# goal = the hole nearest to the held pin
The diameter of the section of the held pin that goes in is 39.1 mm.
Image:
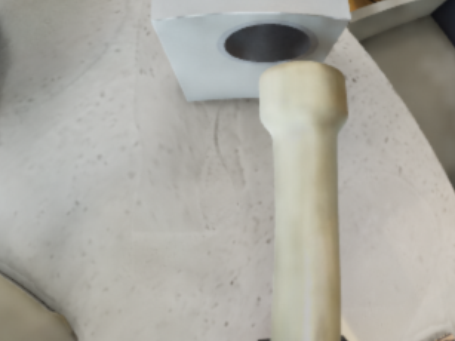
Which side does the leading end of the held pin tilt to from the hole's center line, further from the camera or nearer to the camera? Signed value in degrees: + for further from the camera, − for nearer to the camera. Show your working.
If it were straight, the held pin would be seen about 66° from end-on
It's seen about 66° from end-on
Its tail end leans 66 - 66 = 0°
=> 0
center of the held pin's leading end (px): (302, 76)
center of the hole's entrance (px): (267, 45)
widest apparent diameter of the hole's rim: 87 px
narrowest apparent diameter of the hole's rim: 38 px
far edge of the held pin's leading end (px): (301, 90)
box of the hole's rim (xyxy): [224, 23, 311, 62]
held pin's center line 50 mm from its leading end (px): (306, 179)
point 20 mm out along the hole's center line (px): (269, 81)
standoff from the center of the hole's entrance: 17.6 mm
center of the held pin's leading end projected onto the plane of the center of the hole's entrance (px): (299, 45)
